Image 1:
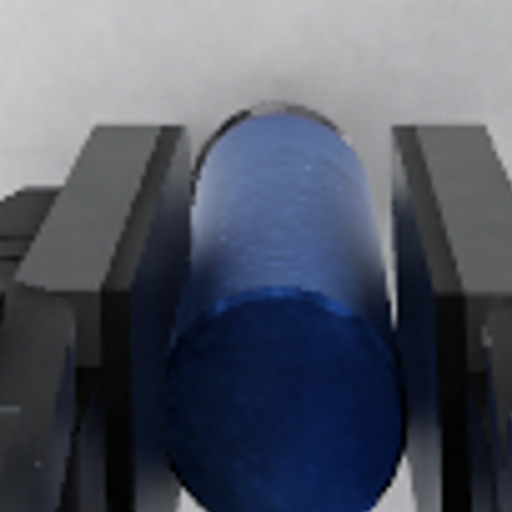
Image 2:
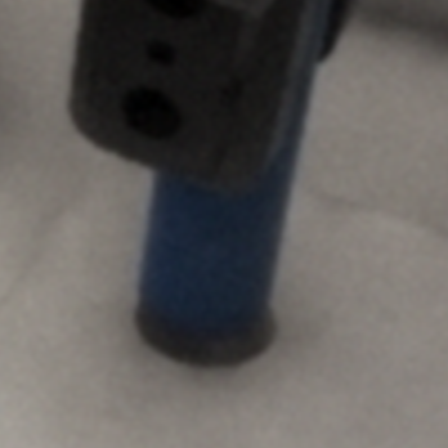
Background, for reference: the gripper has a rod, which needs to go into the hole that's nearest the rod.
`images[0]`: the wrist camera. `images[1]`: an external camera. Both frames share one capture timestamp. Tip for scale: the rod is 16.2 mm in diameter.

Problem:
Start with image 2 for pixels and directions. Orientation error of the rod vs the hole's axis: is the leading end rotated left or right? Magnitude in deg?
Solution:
Left, 3 degrees
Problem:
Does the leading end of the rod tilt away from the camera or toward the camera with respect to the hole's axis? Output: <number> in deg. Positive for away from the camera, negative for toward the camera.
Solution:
9
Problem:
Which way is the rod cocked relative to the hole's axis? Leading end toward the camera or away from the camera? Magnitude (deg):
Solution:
Away, 9 degrees
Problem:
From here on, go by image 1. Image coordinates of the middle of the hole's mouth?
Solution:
[278, 198]
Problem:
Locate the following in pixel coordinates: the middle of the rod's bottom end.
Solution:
[284, 197]
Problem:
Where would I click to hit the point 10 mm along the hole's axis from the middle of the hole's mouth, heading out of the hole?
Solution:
[292, 218]
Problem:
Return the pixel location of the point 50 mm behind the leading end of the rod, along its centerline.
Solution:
[279, 410]
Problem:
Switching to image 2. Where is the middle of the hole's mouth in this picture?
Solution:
[206, 320]
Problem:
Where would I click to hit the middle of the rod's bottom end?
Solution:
[203, 292]
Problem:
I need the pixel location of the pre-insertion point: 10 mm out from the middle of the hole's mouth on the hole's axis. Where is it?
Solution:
[213, 254]
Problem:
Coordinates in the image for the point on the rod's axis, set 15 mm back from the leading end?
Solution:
[218, 204]
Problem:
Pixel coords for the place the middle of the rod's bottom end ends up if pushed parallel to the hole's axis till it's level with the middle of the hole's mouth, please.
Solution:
[201, 318]
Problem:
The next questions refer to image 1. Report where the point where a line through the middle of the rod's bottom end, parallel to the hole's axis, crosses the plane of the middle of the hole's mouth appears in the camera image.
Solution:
[279, 190]
